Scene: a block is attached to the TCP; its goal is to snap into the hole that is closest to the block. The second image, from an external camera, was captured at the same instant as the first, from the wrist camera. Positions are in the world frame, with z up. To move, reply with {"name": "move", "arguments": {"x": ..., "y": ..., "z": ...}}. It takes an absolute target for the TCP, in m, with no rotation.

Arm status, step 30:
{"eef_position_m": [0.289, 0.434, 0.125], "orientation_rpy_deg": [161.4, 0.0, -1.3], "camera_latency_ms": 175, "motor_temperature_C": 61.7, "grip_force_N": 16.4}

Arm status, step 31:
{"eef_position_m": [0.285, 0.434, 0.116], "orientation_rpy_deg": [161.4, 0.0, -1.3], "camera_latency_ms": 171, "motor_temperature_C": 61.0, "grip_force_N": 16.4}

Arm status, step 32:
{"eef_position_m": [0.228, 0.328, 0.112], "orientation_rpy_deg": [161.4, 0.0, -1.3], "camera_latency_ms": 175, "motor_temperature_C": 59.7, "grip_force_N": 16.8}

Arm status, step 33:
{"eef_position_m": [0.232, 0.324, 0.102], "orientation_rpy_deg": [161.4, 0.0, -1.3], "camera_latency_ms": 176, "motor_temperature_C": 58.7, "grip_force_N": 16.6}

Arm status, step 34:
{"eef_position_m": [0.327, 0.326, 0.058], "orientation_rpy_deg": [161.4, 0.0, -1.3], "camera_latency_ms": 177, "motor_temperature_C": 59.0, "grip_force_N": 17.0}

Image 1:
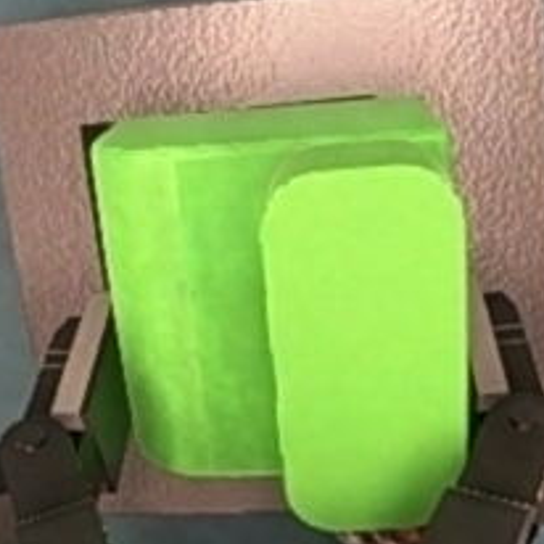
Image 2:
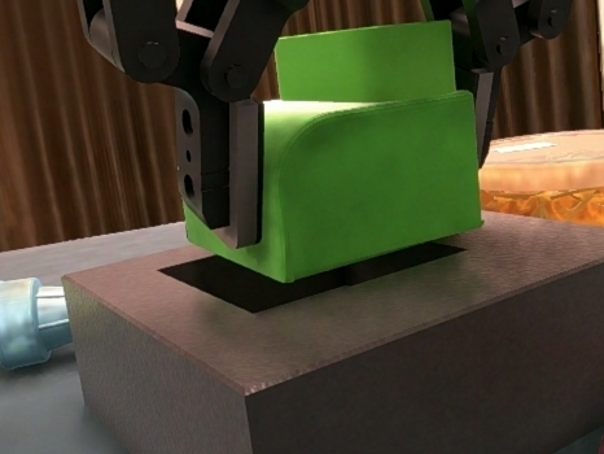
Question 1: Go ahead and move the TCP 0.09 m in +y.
{"name": "move", "arguments": {"x": 0.327, "y": 0.416, "z": 0.058}}
